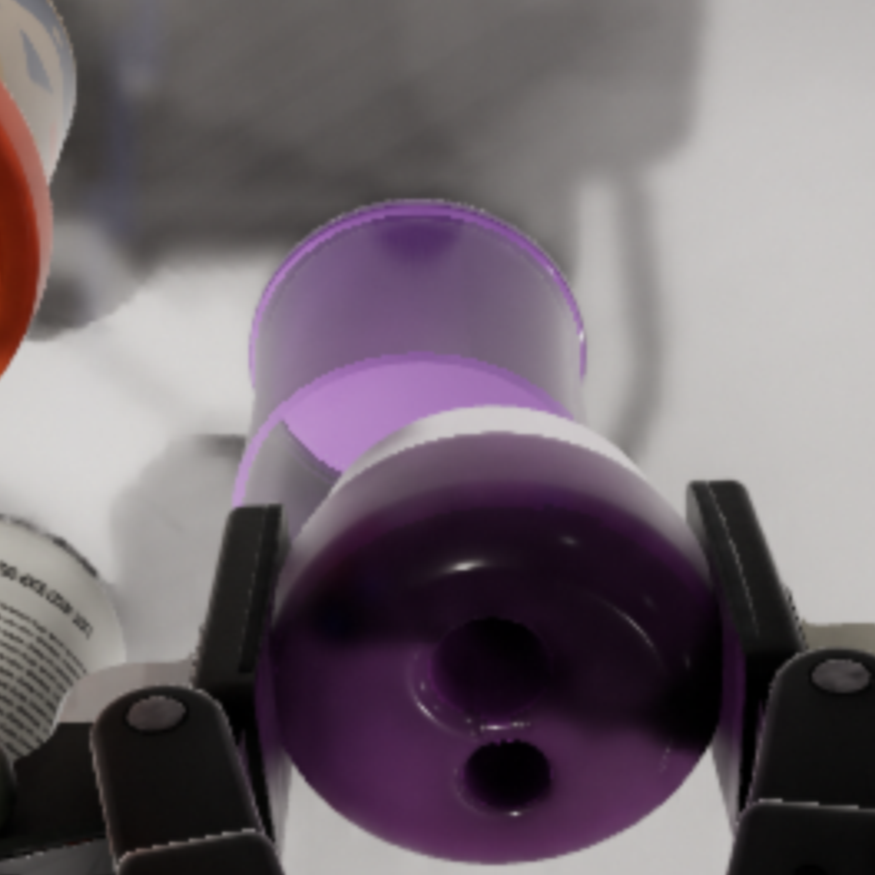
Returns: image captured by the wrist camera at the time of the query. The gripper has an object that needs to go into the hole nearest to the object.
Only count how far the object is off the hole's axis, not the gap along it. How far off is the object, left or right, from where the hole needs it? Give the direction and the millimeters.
7.7 mm right
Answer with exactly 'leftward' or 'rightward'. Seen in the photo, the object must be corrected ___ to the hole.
leftward
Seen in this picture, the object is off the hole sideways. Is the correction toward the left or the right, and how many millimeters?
Toward the left, 7.7 mm
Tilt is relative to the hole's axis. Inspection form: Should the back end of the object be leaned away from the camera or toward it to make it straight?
The back end should be leaned 3.7° away from the camera.
